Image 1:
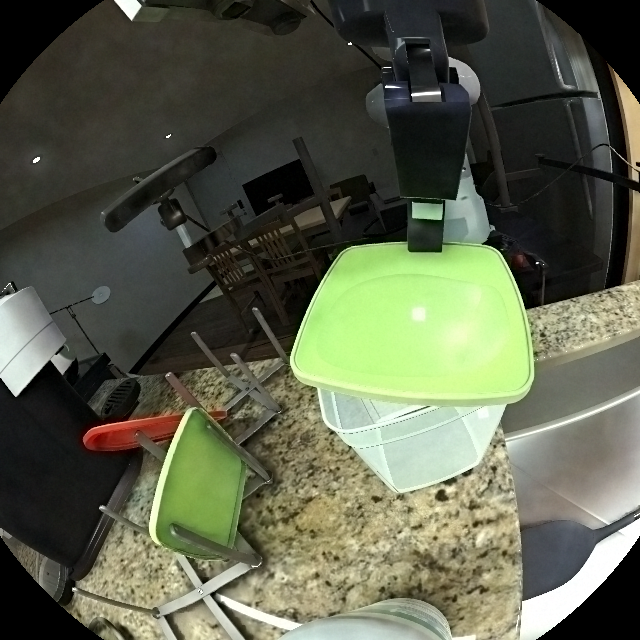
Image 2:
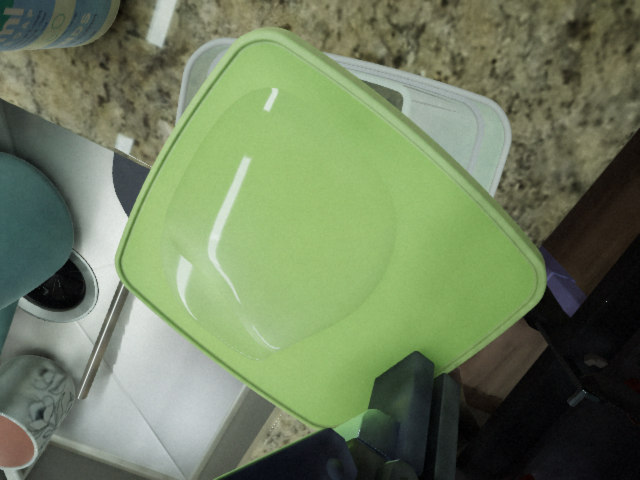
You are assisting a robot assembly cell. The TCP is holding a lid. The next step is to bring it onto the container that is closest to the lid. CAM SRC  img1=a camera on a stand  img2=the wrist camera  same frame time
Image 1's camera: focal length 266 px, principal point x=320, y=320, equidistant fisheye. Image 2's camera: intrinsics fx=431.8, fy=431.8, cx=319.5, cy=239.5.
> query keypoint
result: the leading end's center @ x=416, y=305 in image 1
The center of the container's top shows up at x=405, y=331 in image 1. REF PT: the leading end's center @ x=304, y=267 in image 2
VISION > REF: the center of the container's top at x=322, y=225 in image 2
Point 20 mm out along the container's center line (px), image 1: x=397, y=301
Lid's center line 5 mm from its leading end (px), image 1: x=416, y=297
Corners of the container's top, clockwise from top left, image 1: x=311, y=316, x=447, y=267, x=546, y=355, x=318, y=445
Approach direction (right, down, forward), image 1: [0.37, 0.79, 0.49]
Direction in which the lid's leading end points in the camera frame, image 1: [0.26, 0.70, 0.67]
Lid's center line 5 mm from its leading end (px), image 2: x=300, y=276
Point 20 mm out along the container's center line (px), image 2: x=320, y=252
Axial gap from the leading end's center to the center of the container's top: 16.0 mm
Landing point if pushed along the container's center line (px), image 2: x=308, y=245
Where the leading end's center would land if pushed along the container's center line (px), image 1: x=421, y=329

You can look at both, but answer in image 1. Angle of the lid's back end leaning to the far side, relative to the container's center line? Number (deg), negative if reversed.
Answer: -11

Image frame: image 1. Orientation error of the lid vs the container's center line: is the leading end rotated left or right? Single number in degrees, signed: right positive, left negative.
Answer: -8

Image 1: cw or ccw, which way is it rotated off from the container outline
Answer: cw

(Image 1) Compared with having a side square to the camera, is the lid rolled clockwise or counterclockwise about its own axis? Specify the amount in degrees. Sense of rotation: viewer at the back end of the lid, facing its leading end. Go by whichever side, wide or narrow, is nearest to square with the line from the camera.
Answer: Clockwise, 4°

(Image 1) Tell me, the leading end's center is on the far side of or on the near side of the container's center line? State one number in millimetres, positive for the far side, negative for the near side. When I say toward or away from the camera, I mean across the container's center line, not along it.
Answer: -1.4

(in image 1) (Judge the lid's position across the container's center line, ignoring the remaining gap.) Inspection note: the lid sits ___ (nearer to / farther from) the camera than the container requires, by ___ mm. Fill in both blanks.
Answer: Nearer to, 1.4 mm

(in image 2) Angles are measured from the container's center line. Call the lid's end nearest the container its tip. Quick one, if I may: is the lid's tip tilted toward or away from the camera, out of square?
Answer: Toward
